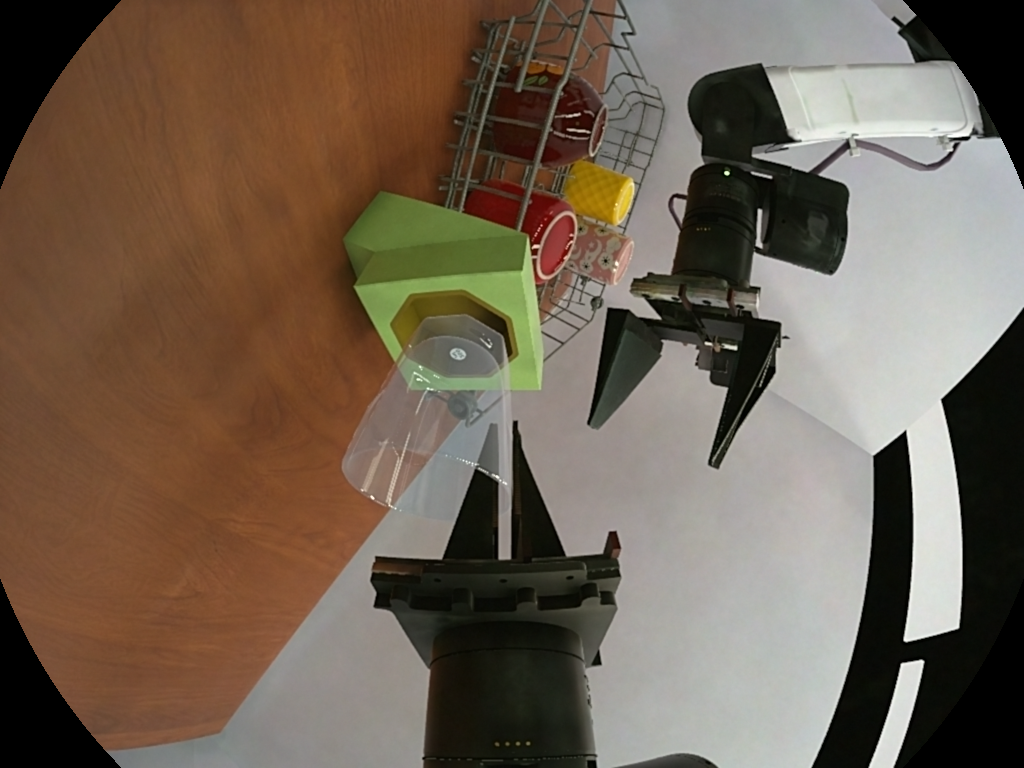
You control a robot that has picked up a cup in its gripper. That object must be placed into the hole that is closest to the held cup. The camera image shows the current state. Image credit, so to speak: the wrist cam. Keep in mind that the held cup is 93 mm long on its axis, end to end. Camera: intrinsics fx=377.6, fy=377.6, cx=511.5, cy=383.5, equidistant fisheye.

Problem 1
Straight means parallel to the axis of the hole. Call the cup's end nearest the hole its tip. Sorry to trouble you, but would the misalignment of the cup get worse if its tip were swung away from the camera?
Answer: Yes
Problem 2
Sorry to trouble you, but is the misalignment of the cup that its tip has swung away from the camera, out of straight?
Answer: Yes
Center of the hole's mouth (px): [453, 339]
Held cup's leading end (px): [458, 351]
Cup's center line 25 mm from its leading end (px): [450, 382]
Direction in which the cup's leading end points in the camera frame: [0.08, -0.76, 0.64]
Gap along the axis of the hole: 9.2 mm
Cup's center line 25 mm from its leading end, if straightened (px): [450, 384]
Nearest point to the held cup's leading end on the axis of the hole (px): [450, 350]
